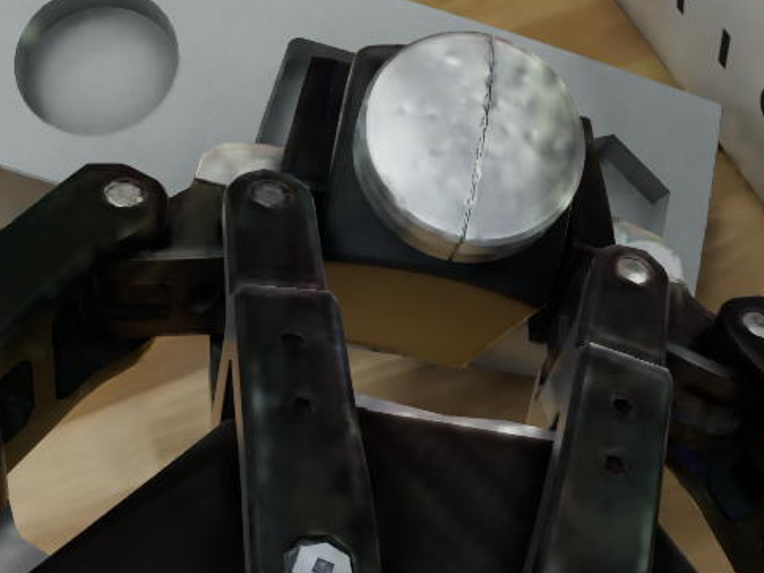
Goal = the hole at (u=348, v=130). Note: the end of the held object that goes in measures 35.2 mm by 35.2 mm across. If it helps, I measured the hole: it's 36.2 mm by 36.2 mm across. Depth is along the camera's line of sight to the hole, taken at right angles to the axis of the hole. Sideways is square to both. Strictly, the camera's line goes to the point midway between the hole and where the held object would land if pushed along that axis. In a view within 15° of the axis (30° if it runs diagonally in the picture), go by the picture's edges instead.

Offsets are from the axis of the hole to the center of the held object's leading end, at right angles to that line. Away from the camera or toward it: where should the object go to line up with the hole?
Away from it
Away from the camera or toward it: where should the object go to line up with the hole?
Away from it
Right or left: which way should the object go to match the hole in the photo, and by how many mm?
Left, 19.3 mm
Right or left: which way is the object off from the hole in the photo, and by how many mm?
Right, 19.3 mm
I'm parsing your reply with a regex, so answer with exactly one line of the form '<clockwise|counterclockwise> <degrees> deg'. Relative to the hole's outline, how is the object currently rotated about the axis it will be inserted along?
counterclockwise 4.2 deg
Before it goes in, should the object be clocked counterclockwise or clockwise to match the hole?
clockwise
